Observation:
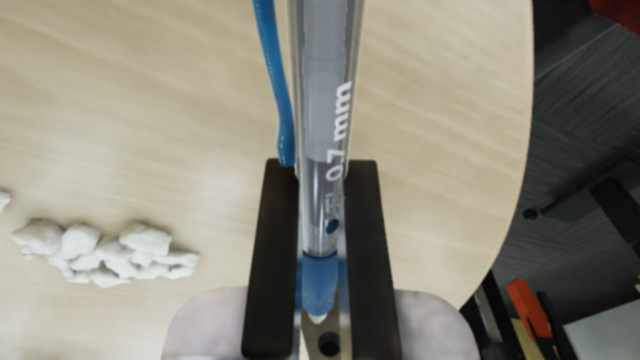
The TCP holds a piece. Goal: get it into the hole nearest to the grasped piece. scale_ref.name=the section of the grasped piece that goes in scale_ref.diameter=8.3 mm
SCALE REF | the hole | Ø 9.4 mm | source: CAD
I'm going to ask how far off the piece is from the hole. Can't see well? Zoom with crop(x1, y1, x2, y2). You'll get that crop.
crop(260, 240, 380, 360)
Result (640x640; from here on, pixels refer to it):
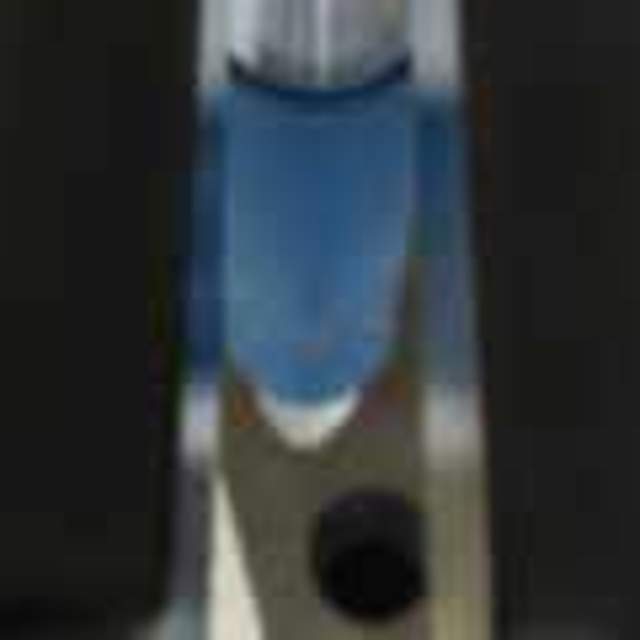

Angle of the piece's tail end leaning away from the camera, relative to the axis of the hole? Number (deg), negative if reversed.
-0.5

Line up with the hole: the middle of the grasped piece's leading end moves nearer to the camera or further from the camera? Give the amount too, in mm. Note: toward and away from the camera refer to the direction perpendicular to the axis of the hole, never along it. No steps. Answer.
nearer, 5.9 mm

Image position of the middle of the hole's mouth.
(370, 553)

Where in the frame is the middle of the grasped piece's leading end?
(305, 422)

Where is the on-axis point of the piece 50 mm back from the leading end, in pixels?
(307, 75)

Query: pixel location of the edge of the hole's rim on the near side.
(380, 622)

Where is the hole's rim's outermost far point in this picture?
(360, 487)

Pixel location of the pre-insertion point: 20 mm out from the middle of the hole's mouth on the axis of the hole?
(361, 464)

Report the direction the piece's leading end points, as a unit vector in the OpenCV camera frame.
[-0.01, 0.66, 0.75]

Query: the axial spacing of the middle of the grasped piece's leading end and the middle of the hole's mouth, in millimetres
12.4 mm

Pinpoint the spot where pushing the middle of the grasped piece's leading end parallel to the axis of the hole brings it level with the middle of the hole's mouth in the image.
(314, 478)

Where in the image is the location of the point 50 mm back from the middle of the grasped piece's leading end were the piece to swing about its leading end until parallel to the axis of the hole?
(248, 75)
